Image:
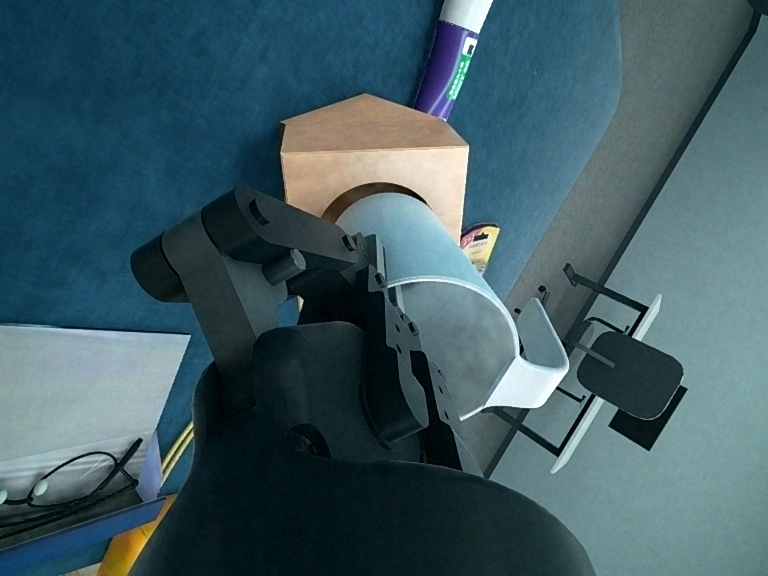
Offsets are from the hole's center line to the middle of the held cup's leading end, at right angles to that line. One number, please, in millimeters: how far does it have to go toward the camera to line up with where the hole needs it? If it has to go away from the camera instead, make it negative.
+3.4 mm
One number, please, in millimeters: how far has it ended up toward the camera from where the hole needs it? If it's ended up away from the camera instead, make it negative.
-3.4 mm
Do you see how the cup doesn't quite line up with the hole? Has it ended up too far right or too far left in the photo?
It's ended up too far right.
